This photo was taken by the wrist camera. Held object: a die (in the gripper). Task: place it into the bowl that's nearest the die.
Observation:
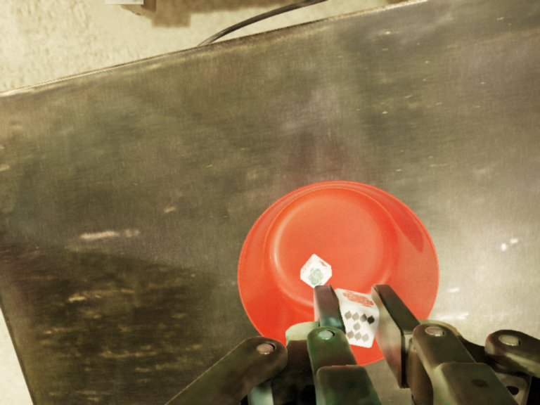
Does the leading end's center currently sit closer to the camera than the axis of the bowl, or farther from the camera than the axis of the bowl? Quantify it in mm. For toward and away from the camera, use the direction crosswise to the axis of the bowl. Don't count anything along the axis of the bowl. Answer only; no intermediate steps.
17.3 mm closer

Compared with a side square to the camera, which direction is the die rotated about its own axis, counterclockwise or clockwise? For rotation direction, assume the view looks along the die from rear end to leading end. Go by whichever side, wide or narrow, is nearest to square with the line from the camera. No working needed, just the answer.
clockwise

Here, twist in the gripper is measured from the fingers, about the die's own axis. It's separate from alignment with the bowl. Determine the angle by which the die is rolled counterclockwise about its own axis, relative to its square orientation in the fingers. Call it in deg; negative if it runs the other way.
-14

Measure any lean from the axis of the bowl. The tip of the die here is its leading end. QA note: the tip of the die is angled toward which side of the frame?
Left

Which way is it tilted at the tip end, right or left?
left

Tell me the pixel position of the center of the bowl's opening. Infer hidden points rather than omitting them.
(334, 279)

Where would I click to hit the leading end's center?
(348, 308)

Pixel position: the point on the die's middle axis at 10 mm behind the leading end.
(353, 319)

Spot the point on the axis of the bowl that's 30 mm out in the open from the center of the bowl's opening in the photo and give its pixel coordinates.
(337, 302)

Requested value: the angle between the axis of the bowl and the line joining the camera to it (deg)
23

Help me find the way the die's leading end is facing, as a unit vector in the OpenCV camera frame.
[0.01, -0.19, 0.98]

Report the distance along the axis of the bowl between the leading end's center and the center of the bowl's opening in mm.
71.8 mm

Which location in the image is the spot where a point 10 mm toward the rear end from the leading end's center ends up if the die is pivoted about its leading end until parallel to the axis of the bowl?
(350, 320)

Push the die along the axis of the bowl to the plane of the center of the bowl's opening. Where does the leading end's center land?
(339, 250)

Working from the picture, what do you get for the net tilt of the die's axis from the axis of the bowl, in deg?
6
